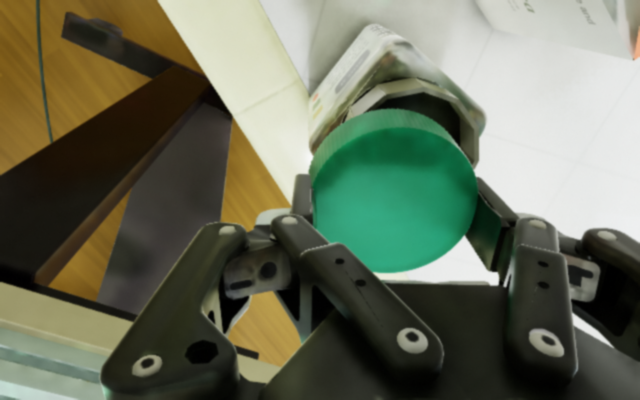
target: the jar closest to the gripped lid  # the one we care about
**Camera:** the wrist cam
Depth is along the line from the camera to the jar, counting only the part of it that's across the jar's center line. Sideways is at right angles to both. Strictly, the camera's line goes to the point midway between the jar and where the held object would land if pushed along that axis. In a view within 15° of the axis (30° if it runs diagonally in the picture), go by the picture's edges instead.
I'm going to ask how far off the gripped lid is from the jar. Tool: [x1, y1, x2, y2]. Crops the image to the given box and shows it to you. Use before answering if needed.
[220, 0, 530, 310]
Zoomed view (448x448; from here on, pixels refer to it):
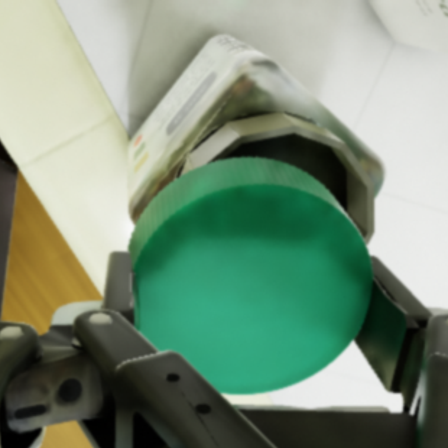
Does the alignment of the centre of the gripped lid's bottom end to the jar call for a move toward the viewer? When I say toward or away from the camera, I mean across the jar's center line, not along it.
yes
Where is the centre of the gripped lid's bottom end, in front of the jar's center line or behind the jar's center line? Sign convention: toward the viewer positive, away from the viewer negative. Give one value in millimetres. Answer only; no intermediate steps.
-3
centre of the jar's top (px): [275, 228]
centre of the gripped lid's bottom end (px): [237, 266]
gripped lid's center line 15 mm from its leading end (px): [246, 291]
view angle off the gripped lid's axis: 29°
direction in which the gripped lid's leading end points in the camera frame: [-0.03, -0.50, 0.87]
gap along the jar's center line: 5 mm
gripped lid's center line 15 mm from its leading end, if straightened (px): [246, 289]
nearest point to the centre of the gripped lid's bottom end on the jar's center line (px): [279, 234]
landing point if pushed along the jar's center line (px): [234, 259]
